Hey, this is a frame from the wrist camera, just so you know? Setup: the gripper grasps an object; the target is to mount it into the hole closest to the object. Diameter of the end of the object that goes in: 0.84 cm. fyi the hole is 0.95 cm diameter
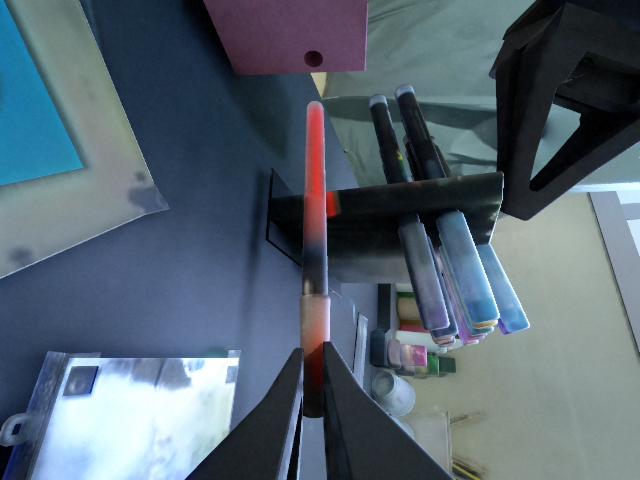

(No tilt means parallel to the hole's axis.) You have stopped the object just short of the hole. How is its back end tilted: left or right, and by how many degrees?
Right, 4°

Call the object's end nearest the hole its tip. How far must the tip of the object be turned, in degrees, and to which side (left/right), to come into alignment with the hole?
4 degrees, right

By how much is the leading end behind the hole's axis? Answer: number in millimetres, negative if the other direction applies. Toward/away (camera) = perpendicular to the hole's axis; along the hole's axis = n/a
2

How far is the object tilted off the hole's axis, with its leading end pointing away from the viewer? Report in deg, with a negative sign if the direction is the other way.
1

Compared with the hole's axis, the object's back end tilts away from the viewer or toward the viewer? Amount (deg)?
toward, 1°

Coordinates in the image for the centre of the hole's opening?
(313,59)

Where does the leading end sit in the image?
(315,105)

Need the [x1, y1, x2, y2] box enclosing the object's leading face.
[307, 99, 323, 111]

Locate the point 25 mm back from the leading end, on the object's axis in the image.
(315,150)

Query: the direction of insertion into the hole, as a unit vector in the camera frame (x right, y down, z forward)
[0.07, -0.95, 0.31]

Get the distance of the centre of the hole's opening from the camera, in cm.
17.3 cm

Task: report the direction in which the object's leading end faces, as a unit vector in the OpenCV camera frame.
[0.00, -0.95, 0.32]

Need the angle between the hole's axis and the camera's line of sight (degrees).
41°

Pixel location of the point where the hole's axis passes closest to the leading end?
(309,100)

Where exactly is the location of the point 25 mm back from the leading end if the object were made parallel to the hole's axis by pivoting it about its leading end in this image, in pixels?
(311,150)
